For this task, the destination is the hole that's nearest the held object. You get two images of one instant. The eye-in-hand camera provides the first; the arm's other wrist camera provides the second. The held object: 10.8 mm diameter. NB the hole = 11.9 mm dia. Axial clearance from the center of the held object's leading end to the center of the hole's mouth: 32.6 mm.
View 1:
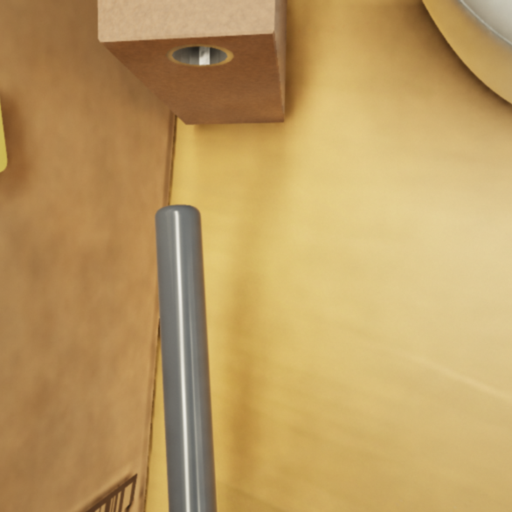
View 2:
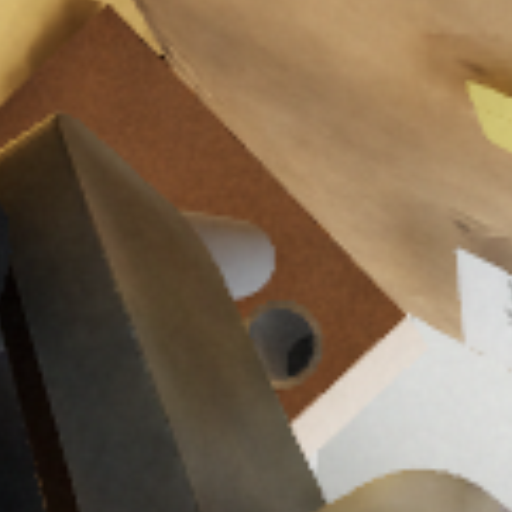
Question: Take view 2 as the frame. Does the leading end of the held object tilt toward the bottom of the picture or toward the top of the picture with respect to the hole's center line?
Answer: up

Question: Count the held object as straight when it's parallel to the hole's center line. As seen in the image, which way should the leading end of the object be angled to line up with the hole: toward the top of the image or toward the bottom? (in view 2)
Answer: bottom

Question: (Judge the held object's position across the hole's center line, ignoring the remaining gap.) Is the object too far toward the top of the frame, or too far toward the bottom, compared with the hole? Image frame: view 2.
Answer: Too far toward the top

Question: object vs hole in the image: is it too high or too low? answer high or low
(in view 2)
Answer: high

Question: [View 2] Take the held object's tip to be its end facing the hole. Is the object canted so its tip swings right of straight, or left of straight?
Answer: Left

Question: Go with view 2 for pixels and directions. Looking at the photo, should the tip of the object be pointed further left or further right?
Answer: It should be pointed further right.
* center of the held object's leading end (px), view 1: [177, 208]
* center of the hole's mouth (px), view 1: [199, 56]
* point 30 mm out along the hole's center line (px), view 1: [198, 195]
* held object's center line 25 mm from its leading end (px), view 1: [183, 314]
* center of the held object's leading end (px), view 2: [238, 257]
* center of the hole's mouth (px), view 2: [279, 343]
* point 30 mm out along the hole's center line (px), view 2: [237, 319]
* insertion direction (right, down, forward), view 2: [0.28, 0.29, 0.92]
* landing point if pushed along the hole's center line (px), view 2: [284, 294]
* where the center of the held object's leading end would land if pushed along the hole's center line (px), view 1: [178, 65]

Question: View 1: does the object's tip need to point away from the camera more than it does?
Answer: no

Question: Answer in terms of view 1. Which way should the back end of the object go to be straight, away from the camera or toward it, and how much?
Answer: Away from the camera, 11 degrees.

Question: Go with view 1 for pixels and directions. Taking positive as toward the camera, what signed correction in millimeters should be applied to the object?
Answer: +7 mm

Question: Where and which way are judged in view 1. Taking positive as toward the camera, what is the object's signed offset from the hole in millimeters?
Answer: -7 mm
